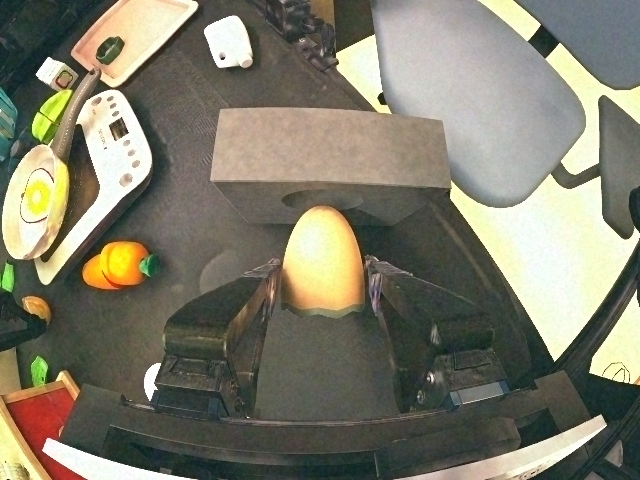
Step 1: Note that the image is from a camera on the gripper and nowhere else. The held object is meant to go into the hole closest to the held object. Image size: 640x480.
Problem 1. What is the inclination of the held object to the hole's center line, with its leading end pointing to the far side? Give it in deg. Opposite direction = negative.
-10

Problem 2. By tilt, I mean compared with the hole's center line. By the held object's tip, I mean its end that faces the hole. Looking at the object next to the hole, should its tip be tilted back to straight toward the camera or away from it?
Its tip should be tilted back away from the camera.

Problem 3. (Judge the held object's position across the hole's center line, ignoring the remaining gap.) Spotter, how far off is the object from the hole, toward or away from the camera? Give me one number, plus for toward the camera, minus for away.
+5 mm

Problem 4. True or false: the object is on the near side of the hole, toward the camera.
True

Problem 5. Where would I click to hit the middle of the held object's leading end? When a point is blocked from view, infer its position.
(322, 205)

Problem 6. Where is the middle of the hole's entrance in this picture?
(322, 201)

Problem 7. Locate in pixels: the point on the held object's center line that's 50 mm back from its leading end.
(322, 304)

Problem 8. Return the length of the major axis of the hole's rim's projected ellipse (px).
81 px

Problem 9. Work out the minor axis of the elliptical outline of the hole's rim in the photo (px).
22 px

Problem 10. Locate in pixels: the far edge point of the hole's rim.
(322, 211)

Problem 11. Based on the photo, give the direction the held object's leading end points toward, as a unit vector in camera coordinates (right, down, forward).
[0.00, -1.00, -0.03]

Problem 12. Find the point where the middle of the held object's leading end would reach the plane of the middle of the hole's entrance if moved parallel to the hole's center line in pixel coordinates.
(322, 199)
